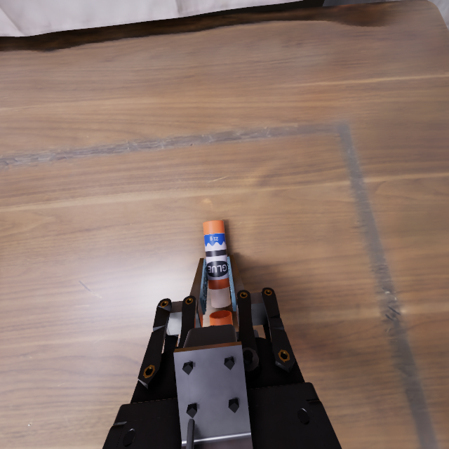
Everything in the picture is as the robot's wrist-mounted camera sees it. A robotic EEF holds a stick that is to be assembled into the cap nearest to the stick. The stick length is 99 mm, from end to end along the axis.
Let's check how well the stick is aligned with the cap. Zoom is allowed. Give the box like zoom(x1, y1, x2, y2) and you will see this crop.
zoom(180, 230, 310, 360)
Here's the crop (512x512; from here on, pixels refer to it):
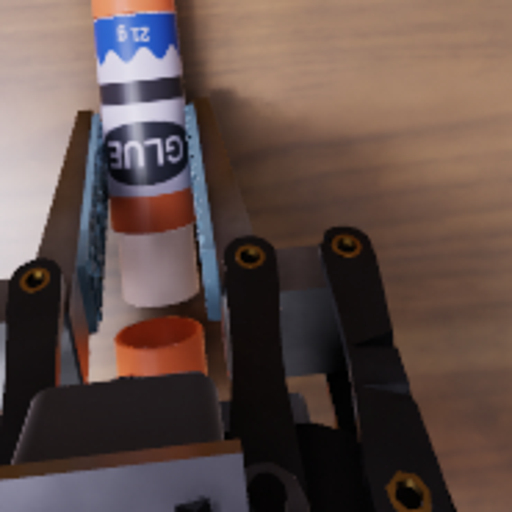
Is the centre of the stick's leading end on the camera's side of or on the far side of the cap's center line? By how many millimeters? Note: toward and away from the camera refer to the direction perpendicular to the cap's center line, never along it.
Can't tell exactly from this view: somewhere between 2 mm to the camera's side and 8 mm to the far side. A closer look or another angle would help.
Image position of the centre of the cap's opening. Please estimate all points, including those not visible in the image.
x=158, y=332
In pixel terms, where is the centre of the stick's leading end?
x=161, y=292
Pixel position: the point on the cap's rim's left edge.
x=118, y=337
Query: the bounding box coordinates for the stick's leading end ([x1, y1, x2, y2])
[123, 278, 199, 307]
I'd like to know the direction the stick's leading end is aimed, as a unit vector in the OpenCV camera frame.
[0.10, 0.99, -0.13]
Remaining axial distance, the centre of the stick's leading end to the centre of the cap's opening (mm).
10 mm
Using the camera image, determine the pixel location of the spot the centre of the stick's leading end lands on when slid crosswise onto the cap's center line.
x=154, y=294
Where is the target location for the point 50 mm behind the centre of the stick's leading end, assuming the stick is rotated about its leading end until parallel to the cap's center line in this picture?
x=144, y=122
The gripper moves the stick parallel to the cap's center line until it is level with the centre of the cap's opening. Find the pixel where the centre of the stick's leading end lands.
x=165, y=329
